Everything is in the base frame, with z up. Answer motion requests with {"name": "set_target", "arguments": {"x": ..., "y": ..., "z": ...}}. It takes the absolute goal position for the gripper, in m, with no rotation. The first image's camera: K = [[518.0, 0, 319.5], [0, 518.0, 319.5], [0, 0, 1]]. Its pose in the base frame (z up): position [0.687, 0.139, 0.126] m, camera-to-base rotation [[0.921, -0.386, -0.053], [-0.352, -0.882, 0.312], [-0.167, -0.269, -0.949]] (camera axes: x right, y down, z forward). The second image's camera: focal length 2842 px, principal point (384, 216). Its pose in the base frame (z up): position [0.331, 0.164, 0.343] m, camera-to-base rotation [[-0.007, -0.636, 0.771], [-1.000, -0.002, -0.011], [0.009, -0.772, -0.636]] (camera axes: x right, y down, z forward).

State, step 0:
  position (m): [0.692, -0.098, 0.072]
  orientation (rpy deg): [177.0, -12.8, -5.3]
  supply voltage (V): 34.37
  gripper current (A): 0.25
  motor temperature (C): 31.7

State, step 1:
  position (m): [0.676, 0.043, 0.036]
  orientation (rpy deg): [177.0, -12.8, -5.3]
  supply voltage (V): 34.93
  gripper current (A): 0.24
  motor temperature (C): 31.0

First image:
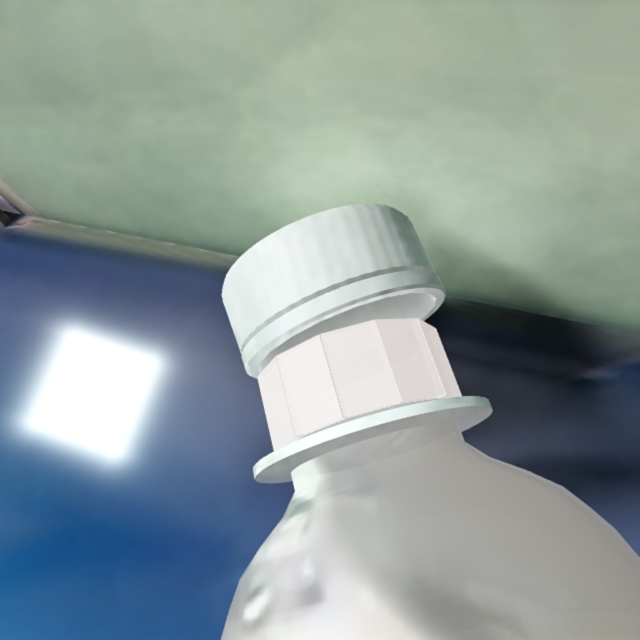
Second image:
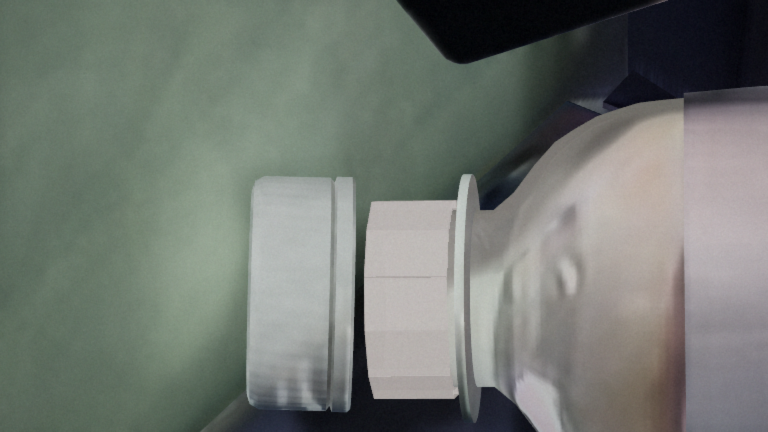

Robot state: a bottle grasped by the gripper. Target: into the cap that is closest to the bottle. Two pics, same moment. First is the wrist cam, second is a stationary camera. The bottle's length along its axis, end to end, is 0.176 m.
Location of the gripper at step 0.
[0.692, -0.098, 0.072]
